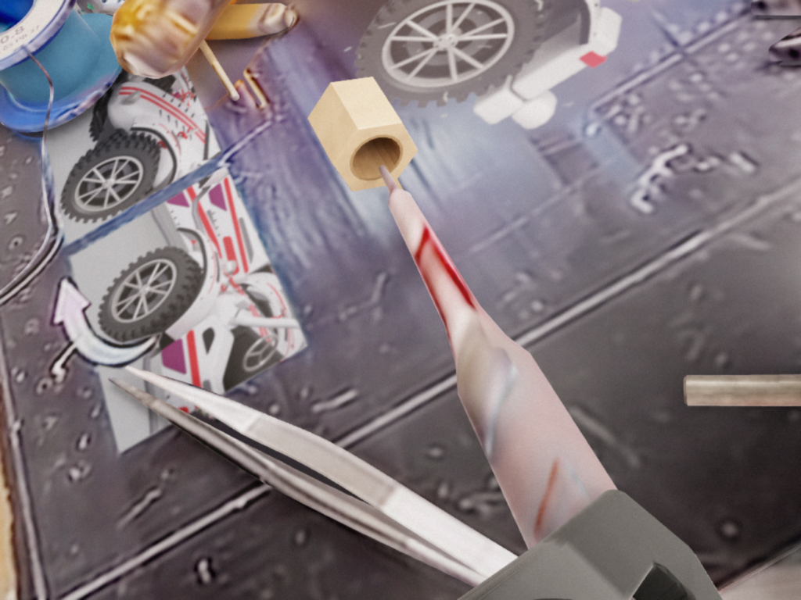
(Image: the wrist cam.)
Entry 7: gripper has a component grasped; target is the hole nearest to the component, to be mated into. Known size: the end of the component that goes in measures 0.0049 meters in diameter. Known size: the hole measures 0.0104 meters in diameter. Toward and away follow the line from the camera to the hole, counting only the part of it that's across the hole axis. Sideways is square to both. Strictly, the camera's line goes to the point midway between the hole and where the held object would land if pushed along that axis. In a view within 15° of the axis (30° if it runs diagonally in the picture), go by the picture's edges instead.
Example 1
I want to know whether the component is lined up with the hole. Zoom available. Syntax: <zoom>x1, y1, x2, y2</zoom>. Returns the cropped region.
<zoom>300, 110, 470, 280</zoom>
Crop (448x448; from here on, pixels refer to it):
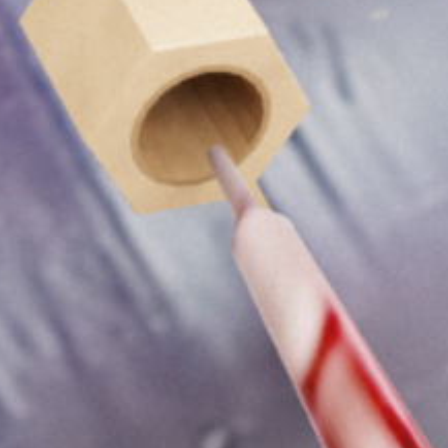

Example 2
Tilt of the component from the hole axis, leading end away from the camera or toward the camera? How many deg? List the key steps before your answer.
Leading end at (214, 151)
20 mm back along its center line: (302, 313)
If it were straight, that would be at (316, 324)
The difference has a component of 15.8 px toward the camera
At about 8.96 px/mm, that's 15.8 / 8.96 = 1.8 mm
Its back end leans asin(1.8 / 20) = 5° that way, so its leading end points away from the camera
=> Away, 5 degrees

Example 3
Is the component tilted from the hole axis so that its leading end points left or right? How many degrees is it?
Right, 1 degree
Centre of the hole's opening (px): (201, 126)
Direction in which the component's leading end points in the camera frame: [-0.33, -0.67, 0.66]
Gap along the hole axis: 3.0 mm
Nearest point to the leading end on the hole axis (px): (215, 151)
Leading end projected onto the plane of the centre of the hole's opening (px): (200, 127)
